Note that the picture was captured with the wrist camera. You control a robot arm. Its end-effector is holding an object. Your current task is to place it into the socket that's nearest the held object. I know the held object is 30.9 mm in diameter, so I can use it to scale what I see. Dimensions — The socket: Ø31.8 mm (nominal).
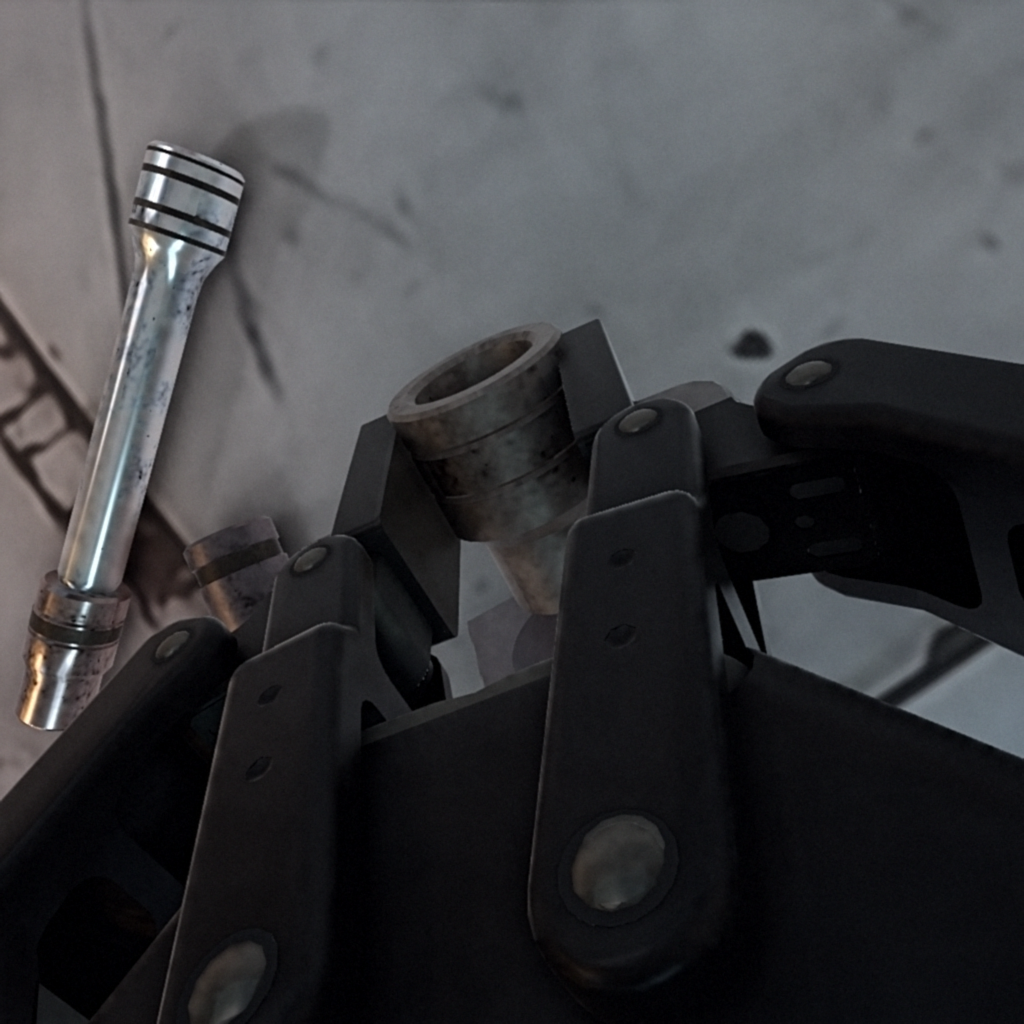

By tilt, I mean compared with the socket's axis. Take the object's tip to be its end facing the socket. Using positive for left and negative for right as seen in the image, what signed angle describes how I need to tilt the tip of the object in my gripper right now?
-2.2°
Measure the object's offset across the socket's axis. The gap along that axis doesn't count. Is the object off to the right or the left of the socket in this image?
The right
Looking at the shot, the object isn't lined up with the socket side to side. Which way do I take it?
Left
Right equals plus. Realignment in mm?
-3 mm
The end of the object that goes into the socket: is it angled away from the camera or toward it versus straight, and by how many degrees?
Toward the camera, 4.4°
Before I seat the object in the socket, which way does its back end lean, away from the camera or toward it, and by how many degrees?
Away from the camera, by 4.4 degrees.
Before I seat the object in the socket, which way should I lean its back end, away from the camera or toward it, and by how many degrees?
Toward the camera, by 4.4 degrees.
